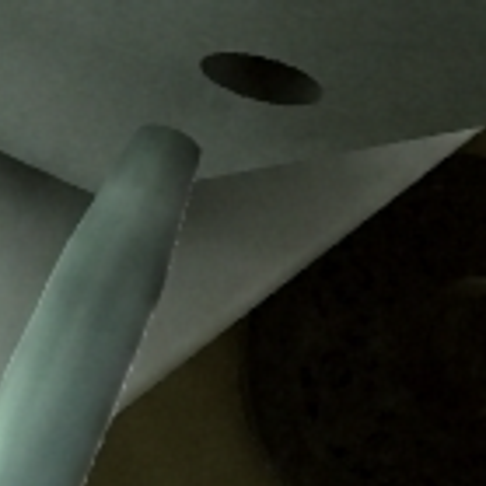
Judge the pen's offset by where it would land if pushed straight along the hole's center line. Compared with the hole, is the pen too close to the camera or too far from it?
Too far

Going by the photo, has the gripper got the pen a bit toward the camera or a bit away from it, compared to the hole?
A bit away from the camera, 6.9 mm.

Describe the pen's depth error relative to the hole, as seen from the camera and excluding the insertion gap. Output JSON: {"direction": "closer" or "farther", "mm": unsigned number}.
{"direction": "farther", "mm": 6.9}

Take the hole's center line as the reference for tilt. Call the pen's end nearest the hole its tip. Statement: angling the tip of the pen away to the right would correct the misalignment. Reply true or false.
false

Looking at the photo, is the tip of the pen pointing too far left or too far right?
It's pointing too far right.

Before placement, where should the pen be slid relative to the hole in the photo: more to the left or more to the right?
It should be slid more to the right.

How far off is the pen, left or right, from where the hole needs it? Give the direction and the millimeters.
5.6 mm left

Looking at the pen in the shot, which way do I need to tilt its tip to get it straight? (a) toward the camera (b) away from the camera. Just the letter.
a

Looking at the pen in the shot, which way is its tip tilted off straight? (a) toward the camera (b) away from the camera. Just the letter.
b
